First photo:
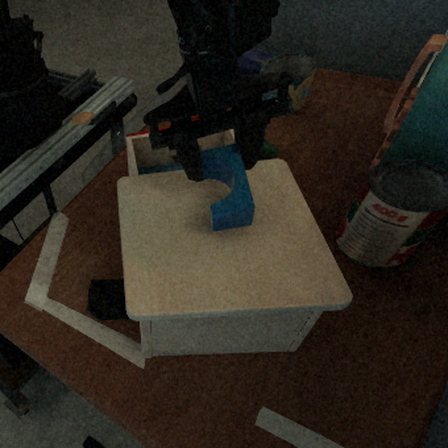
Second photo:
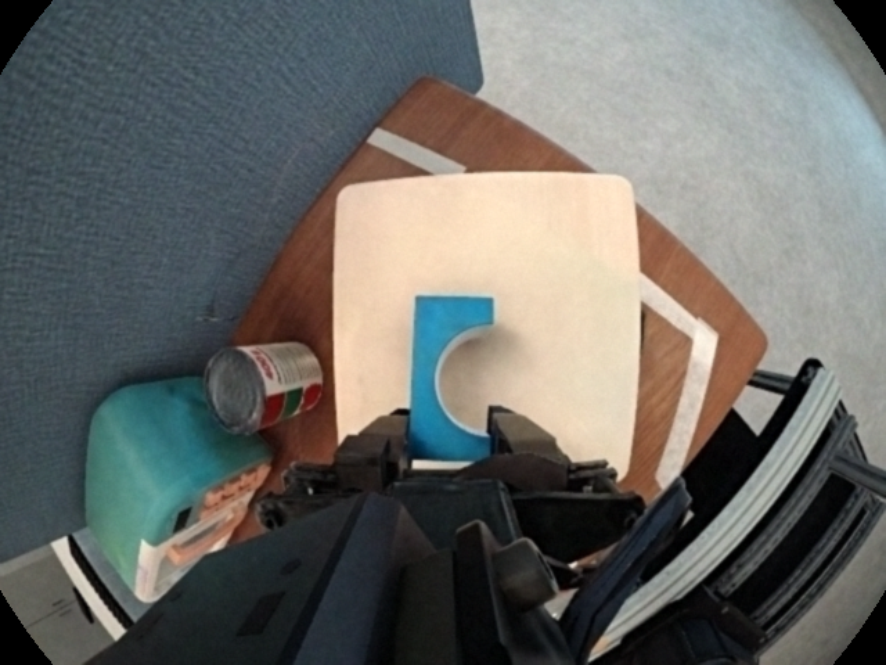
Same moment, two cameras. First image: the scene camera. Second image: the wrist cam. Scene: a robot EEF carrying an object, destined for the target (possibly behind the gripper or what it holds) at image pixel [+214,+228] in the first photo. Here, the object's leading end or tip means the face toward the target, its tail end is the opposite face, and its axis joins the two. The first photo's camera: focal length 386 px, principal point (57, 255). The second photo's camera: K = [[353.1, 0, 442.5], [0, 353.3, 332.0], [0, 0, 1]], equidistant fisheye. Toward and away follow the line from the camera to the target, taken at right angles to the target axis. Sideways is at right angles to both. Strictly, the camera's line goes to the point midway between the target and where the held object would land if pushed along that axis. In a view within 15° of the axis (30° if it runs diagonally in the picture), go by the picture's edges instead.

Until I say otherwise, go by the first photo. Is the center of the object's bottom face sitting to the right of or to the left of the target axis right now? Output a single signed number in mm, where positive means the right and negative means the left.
3.3
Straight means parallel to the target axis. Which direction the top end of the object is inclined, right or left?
It is inclined to the left.
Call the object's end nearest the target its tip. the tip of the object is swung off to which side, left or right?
right
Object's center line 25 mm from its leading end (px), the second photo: (452, 378)
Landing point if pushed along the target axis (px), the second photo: (456, 377)
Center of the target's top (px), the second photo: (481, 329)
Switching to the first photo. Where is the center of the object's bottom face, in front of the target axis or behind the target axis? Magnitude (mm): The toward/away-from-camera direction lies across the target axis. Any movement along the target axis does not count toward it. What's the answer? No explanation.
Behind, 24.9 mm
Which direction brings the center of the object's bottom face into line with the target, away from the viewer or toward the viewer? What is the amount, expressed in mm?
Toward, 24.9 mm
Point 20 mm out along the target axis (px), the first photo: (217, 211)
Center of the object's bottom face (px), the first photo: (224, 196)
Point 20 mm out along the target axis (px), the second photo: (477, 329)
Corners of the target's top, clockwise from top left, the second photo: (337, 185), (632, 175), (626, 483), (337, 467)
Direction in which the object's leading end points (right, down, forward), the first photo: [0.34, 0.39, 0.86]
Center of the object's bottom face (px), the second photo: (452, 381)
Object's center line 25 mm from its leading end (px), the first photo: (225, 180)
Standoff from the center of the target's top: 11.6 mm
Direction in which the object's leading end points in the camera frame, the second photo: [0.03, 0.19, 0.98]
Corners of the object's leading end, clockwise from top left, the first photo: (200, 171), (236, 163), (252, 225), (212, 232)
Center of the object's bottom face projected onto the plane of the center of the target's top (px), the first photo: (222, 206)
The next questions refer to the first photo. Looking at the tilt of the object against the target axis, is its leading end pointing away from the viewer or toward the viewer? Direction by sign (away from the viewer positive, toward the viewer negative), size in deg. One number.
15
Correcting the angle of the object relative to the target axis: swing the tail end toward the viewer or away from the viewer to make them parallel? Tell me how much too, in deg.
Away, 15°
